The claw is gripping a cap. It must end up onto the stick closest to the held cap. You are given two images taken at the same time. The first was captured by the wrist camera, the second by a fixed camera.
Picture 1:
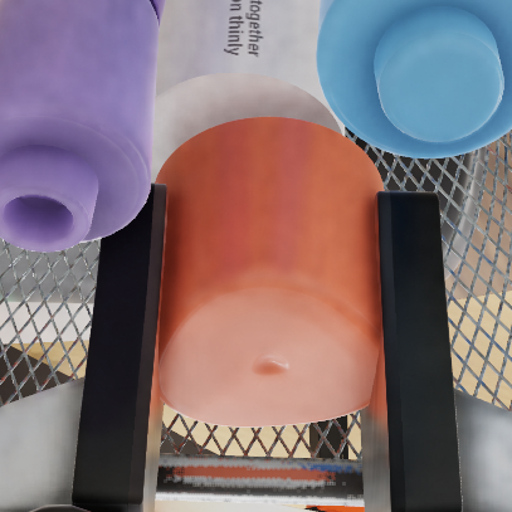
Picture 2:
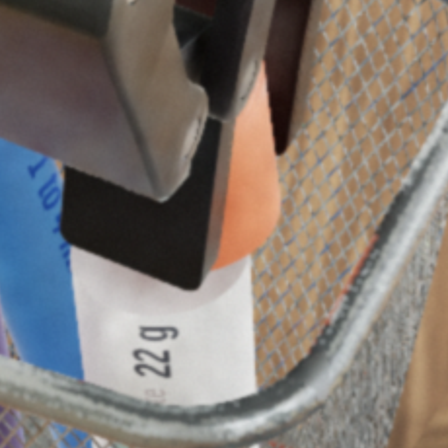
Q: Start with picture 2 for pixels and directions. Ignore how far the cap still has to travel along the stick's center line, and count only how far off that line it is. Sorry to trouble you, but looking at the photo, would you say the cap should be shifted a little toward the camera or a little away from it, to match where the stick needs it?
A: toward

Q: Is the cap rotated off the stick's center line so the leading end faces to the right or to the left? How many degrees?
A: 1° right

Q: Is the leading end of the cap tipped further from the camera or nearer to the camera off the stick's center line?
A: Nearer

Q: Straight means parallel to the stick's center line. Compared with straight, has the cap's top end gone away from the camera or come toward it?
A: Away

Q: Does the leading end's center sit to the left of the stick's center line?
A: No

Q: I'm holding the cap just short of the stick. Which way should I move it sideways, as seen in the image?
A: Left.
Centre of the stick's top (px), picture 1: (237, 152)
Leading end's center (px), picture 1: (268, 201)
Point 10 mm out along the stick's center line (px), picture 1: (234, 213)
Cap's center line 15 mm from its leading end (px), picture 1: (269, 297)
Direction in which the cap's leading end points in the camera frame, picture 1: [-0.01, -0.70, 0.72]
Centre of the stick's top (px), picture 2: (159, 249)
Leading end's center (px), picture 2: (184, 209)
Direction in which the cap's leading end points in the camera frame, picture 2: [0.08, 0.73, 0.68]
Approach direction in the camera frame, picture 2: [0.05, 0.70, 0.71]
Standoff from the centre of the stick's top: 6 mm
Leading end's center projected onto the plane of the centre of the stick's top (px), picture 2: (186, 235)
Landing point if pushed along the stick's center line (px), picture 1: (269, 168)
